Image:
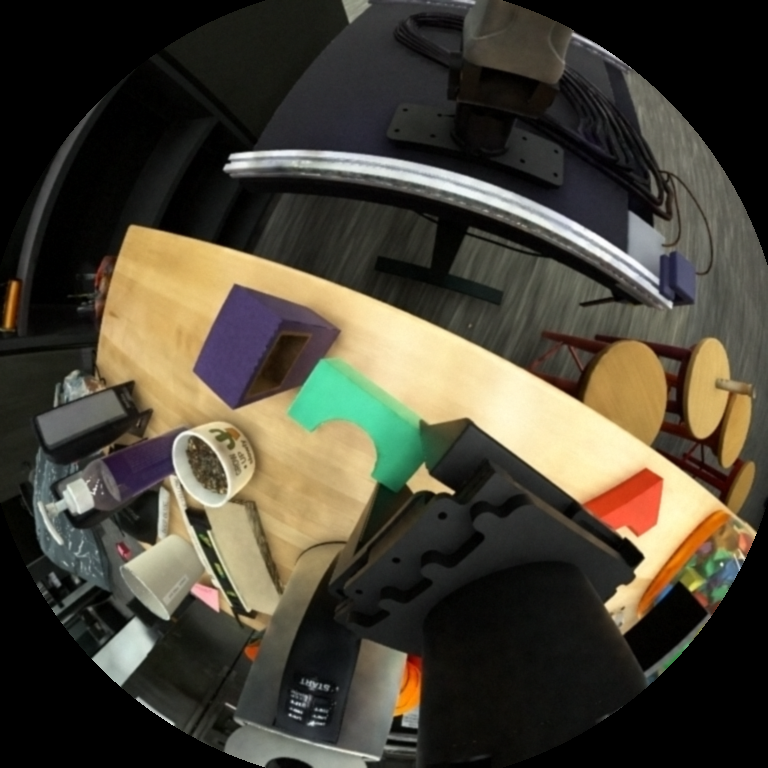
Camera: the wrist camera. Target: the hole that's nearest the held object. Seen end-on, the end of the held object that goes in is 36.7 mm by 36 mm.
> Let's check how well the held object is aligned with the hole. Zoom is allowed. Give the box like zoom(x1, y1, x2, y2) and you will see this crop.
zoom(170, 220, 480, 530)
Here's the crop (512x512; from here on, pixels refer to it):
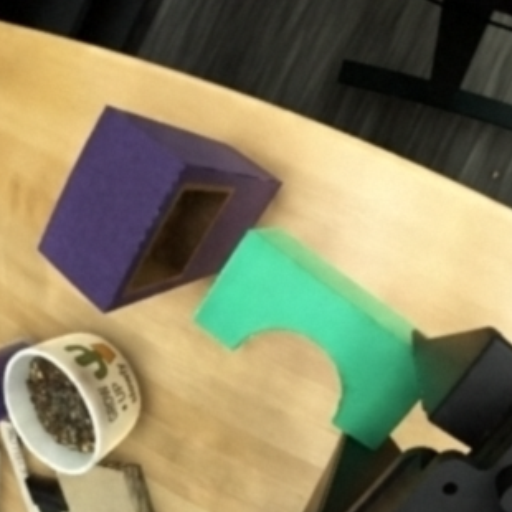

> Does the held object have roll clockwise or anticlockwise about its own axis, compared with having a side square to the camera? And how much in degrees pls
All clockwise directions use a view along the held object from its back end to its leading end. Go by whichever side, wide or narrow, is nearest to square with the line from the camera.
anticlockwise, 17 degrees

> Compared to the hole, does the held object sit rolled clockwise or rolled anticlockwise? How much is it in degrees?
clockwise, 1 degree

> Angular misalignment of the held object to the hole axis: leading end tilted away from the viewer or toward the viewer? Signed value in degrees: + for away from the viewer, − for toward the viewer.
0

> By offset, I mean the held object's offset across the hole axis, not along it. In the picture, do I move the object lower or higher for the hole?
Move it lower in the picture.

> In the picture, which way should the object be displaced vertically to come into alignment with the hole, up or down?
Down

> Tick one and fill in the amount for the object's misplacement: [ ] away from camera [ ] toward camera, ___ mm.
Toward camera, 3 mm
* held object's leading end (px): (238, 269)
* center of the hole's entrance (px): (181, 237)
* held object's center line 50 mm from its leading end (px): (351, 354)
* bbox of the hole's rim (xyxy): [128, 189, 230, 290]
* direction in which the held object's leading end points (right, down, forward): [-0.81, -0.59, 0.02]
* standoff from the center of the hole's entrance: 26 mm
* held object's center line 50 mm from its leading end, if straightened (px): (351, 353)
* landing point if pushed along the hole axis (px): (185, 228)
